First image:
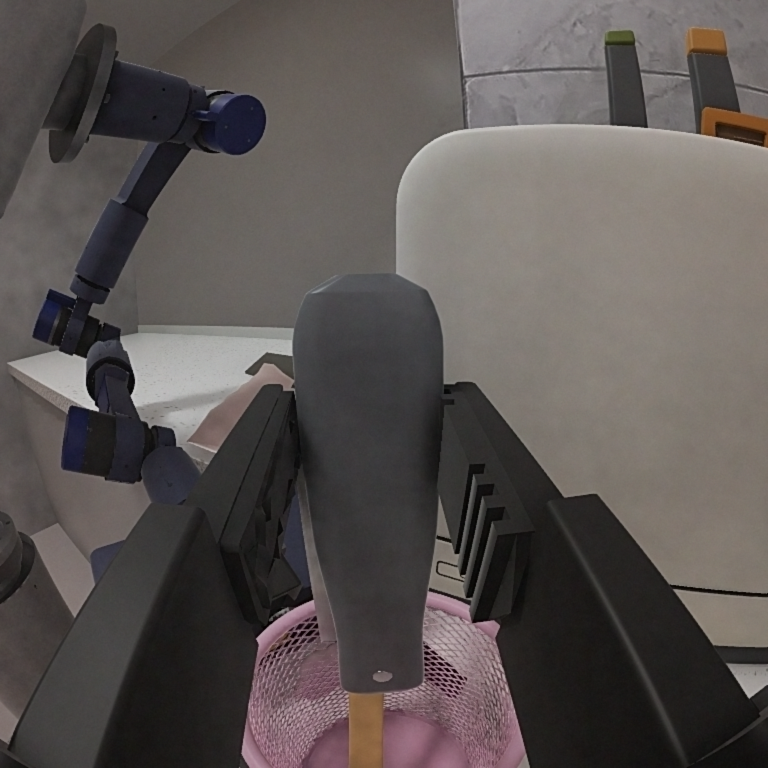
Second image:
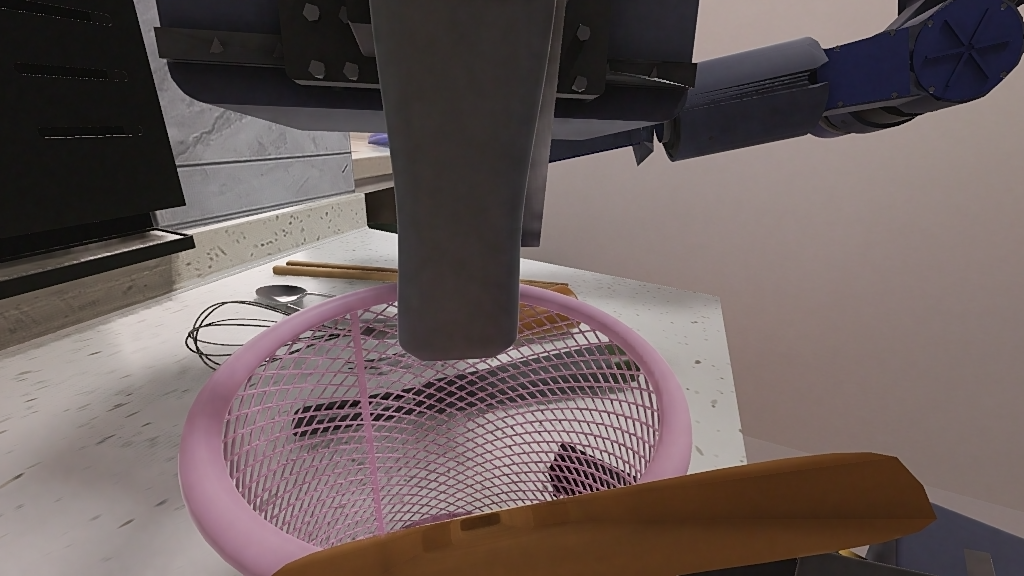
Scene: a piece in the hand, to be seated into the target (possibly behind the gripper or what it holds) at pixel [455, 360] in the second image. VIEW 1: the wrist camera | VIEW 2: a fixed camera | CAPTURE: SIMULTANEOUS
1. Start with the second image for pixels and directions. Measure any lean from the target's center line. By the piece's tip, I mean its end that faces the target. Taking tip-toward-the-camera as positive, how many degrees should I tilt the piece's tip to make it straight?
3 degrees

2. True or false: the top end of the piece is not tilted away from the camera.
True

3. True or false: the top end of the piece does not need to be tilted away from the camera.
False
